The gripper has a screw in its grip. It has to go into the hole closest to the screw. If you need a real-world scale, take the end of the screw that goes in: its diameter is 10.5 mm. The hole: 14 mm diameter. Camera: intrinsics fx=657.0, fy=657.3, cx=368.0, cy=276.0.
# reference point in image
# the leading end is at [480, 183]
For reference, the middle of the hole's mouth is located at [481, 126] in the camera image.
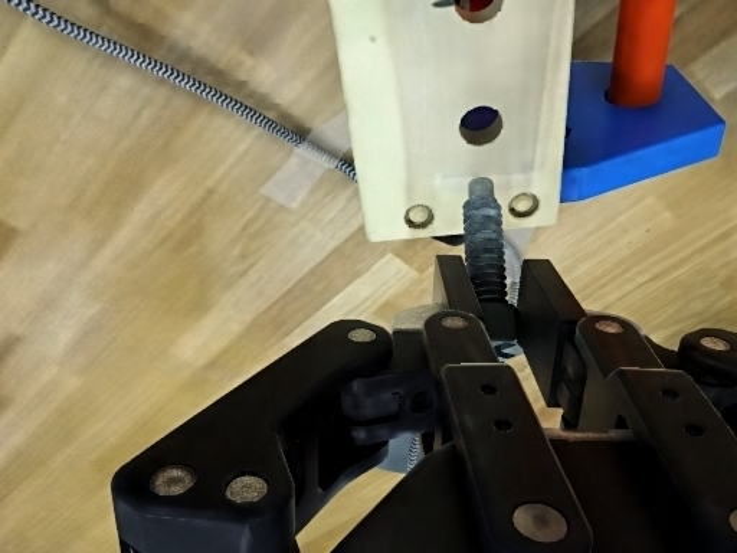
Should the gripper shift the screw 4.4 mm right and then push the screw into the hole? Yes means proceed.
No. Tilt the screw's back end 9° right and 23° toward the camera, pivoting on its leading end. Then make that move, and push it straight in.
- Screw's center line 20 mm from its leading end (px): [484, 243]
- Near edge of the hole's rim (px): [476, 107]
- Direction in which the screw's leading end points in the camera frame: [0.03, -0.91, 0.42]
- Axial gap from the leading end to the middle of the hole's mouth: 30.1 mm
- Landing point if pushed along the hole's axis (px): [468, 133]
